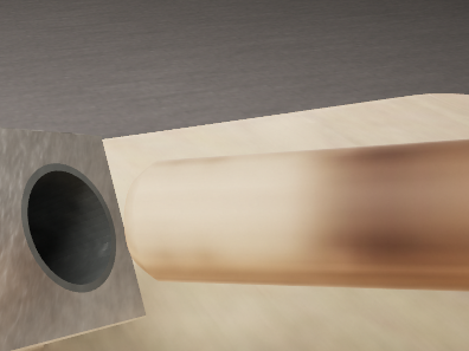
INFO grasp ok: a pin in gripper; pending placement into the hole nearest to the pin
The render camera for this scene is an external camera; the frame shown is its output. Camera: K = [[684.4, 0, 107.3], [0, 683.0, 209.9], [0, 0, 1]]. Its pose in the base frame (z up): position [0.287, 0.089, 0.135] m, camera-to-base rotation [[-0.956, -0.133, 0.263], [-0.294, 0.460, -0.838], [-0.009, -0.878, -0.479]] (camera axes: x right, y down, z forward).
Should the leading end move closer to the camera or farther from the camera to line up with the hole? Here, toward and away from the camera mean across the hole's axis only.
closer
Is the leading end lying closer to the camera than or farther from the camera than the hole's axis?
farther
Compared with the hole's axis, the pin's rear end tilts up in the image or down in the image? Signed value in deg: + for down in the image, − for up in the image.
16
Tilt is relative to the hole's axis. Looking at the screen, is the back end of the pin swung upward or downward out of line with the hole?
downward
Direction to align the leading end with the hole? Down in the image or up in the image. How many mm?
up, 4.8 mm
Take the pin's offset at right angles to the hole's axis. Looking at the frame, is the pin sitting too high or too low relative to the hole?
Too low
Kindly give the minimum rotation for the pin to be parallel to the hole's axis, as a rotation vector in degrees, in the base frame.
[3, 17, -1]
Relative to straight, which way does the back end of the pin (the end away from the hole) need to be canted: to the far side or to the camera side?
Camera side
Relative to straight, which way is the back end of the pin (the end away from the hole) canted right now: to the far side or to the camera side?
Far side
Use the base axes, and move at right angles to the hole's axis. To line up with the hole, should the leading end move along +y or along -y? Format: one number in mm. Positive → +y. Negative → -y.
-0.3
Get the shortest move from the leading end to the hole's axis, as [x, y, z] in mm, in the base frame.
[2.6, -0.3, 4.2]
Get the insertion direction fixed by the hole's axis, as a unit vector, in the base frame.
[0.83, -0.16, -0.53]
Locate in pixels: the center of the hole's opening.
(71, 226)
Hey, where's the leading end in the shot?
(148, 221)
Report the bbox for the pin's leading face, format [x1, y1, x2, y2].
[121, 168, 171, 274]
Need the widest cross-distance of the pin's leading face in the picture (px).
106 px
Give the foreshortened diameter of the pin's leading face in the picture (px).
49 px
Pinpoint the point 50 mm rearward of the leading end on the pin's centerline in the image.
(384, 216)
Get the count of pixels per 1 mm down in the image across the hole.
4.1
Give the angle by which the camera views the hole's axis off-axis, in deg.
49°
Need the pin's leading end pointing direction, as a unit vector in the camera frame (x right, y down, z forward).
[-0.86, 0.02, 0.51]
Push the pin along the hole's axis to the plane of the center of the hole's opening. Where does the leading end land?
(82, 243)
